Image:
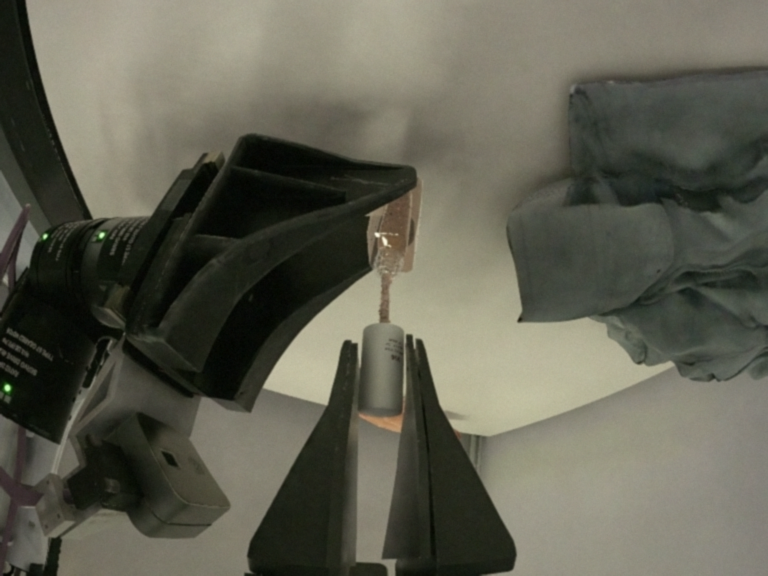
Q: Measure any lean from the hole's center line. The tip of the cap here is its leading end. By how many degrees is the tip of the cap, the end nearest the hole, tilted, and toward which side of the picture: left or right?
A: 6.0° to the left
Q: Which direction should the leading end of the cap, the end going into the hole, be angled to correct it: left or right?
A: right
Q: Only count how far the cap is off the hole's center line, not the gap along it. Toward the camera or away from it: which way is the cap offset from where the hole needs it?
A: Toward
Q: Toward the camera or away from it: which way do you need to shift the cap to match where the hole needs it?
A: Away
